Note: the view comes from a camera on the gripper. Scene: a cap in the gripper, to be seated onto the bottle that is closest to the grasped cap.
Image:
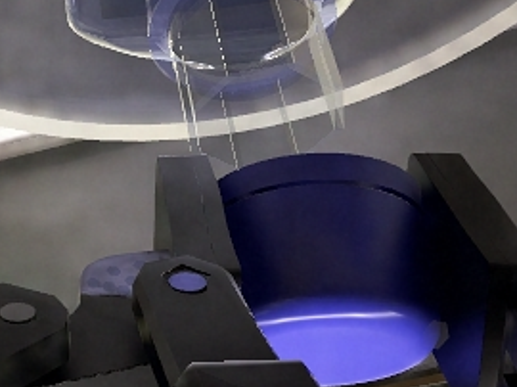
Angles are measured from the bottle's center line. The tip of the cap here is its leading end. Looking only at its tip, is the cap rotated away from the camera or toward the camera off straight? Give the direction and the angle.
Toward the camera, 10°
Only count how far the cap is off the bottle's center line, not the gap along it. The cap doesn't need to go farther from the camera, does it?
Yes, it does.
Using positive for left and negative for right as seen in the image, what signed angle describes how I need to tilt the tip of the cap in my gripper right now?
8°
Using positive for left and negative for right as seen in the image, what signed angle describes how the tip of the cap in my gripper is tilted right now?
-8°
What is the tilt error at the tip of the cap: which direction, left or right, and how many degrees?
Right, 8°
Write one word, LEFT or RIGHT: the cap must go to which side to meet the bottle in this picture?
LEFT
